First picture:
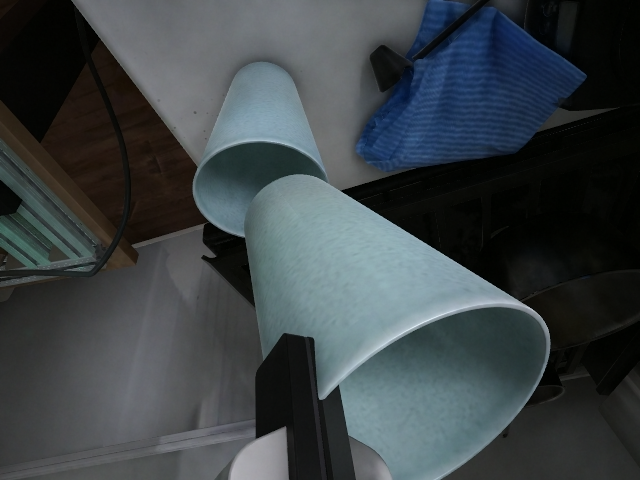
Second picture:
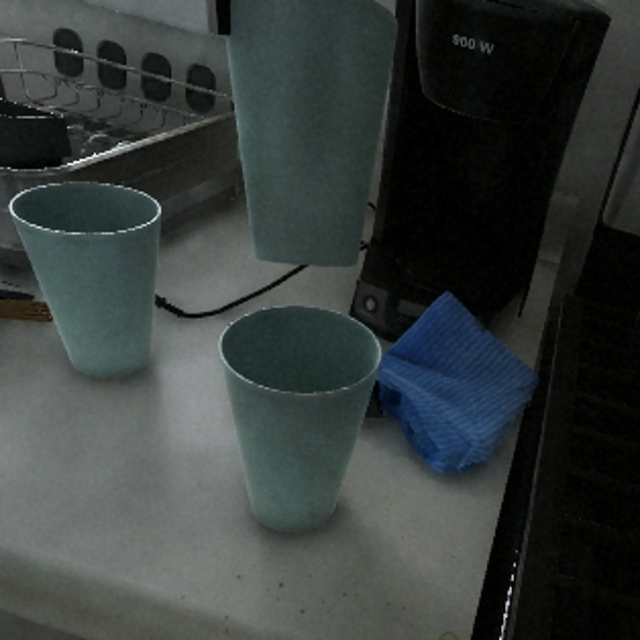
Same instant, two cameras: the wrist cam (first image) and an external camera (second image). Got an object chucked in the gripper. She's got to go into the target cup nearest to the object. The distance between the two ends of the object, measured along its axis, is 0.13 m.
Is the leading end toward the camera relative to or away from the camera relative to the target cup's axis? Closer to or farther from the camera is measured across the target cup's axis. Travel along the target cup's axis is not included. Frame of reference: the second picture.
Away
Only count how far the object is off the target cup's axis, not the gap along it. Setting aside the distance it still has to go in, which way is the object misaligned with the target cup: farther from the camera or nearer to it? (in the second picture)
Farther
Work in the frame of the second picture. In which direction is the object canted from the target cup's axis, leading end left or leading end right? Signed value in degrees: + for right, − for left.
2
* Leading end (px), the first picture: [293, 220]
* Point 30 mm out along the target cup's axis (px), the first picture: [262, 231]
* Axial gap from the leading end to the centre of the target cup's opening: 39 mm
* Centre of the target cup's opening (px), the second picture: [303, 345]
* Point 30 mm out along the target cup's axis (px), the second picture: [306, 300]
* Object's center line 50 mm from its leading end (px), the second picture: [308, 170]
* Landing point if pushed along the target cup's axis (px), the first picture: [290, 174]
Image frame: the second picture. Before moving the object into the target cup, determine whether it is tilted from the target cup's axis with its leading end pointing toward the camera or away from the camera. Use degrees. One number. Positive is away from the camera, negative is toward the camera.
-24
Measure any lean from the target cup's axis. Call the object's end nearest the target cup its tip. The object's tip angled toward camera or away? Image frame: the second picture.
toward
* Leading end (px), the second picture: [306, 262]
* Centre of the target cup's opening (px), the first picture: [263, 196]
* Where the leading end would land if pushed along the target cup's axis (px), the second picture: [303, 321]
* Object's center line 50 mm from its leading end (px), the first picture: [326, 270]
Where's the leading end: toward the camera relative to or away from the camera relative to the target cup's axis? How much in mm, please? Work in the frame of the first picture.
Toward, 19 mm
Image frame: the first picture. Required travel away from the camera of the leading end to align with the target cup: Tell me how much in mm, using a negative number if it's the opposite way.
19
